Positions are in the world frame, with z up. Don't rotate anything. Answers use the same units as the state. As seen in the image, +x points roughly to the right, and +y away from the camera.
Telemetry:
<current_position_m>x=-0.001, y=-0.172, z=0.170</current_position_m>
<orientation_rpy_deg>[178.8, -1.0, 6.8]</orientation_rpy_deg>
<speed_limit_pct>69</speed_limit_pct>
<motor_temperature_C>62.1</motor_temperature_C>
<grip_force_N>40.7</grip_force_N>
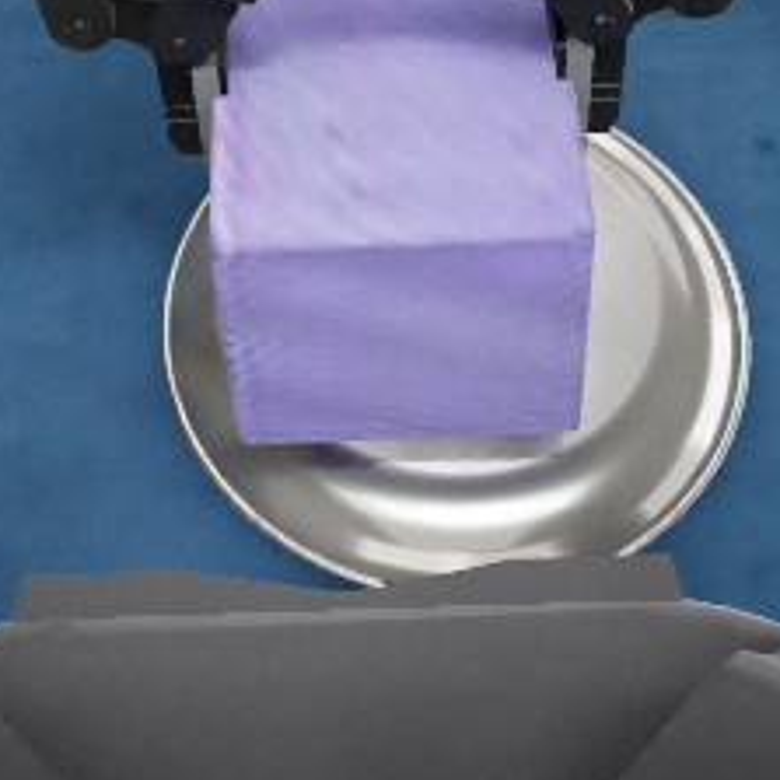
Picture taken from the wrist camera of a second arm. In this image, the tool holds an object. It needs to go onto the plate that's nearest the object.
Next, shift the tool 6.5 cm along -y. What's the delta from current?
x=0.000, y=-0.065, z=0.000

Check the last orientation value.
[178.8, -1.0, 6.8]

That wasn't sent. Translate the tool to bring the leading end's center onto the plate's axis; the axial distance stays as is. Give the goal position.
x=0.011, y=-0.153, z=0.170
